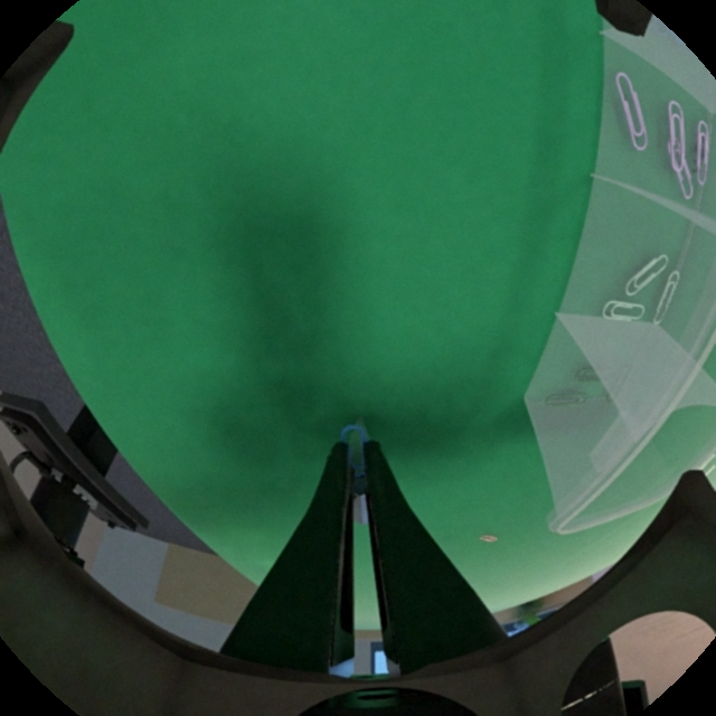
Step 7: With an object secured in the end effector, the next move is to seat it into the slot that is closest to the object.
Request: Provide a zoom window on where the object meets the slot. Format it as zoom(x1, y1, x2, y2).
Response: zoom(290, 410, 410, 530)
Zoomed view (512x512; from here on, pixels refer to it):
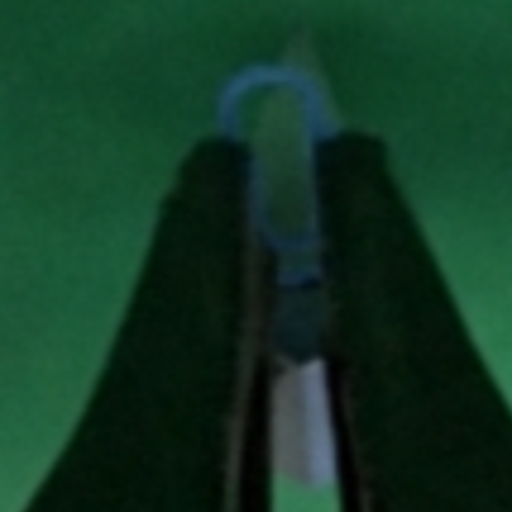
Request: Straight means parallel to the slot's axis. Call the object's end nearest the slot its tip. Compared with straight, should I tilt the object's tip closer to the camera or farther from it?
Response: Farther from the camera.
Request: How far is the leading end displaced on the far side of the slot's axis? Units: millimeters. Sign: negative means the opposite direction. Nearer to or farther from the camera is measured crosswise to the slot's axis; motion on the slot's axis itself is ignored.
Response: -2
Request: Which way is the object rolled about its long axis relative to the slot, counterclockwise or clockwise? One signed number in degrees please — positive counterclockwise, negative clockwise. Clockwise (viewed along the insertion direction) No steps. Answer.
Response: 1
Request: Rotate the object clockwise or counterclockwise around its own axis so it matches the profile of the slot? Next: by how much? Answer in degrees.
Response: Clockwise, 1 degree
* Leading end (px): (293, 280)
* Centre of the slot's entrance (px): (301, 279)
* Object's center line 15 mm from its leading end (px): (285, 179)
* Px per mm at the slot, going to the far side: 9.5
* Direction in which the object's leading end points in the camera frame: [0.04, 0.81, 0.59]
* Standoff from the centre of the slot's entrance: 3 mm
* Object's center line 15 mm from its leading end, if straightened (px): (286, 185)
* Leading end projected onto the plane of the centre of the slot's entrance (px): (294, 297)
